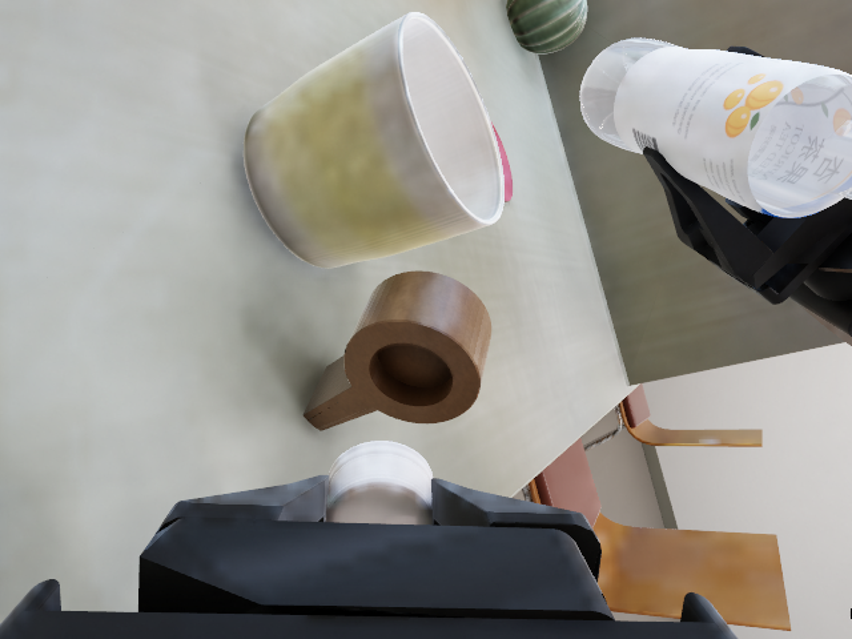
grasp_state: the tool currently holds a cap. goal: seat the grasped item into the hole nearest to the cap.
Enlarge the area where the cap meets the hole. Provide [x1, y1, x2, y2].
[180, 220, 590, 630]
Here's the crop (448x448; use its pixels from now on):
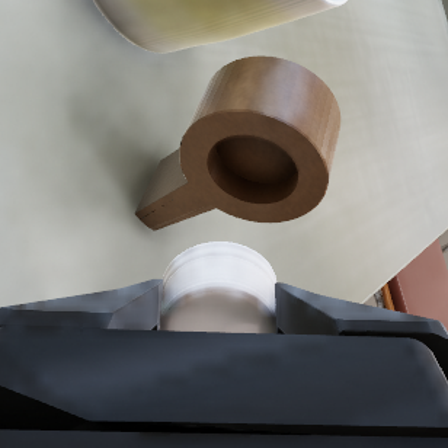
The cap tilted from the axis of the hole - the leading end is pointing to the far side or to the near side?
far side
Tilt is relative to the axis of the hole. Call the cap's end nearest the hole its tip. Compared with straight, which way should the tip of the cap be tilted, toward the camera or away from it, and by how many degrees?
Toward the camera, 17°
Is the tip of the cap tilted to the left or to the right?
The tip is tilted to the left.
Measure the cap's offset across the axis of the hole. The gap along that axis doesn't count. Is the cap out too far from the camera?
No
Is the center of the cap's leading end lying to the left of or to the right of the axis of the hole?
right
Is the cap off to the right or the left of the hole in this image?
The right
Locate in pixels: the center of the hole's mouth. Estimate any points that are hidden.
(252, 170)
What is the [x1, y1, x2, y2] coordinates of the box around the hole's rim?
[206, 134, 298, 204]
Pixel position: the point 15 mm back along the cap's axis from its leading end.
(218, 327)
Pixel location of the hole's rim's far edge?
(242, 200)
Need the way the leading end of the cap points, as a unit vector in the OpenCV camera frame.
[-0.05, -0.43, 0.90]
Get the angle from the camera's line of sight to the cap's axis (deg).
40°
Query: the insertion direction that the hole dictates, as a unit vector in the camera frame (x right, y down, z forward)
[0.21, -0.61, 0.76]
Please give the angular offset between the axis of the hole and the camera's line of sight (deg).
46°
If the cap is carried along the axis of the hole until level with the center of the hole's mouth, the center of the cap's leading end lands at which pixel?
(264, 152)
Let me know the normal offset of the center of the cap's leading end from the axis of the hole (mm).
10.3 mm
